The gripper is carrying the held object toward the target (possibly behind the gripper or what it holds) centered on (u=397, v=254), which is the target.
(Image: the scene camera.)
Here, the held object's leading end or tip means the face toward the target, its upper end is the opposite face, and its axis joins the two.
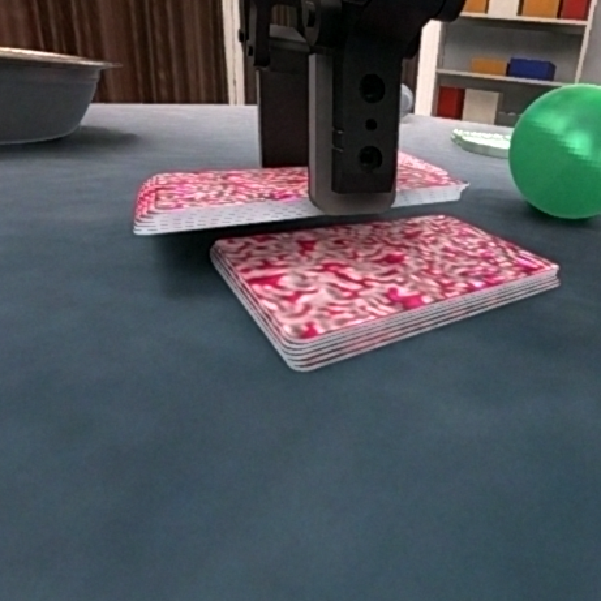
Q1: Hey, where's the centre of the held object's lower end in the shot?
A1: [301, 194]

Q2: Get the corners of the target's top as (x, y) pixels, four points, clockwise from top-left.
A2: [209, 240], [444, 213], [565, 266], [290, 345]

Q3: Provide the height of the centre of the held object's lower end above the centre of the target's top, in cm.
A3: 1.1

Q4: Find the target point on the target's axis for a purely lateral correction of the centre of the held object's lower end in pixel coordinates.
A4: [400, 220]

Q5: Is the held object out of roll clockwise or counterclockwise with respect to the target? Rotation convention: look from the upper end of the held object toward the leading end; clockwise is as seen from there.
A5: Clockwise

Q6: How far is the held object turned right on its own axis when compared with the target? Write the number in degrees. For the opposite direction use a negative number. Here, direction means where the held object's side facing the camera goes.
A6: -7

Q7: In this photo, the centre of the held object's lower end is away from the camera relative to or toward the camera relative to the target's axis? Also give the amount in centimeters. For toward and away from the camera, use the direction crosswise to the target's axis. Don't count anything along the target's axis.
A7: 2.2 cm away

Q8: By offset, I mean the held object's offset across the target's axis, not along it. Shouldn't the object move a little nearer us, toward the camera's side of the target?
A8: Yes

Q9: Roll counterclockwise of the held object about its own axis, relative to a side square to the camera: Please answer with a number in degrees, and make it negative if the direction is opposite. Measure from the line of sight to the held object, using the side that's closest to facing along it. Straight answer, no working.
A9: +15

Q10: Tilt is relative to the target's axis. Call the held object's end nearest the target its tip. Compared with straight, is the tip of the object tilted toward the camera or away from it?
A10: The tip is tilted 3° toward the camera.

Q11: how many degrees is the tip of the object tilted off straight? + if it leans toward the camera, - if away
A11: +3°

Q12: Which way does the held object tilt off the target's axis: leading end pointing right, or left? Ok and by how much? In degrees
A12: 5° right
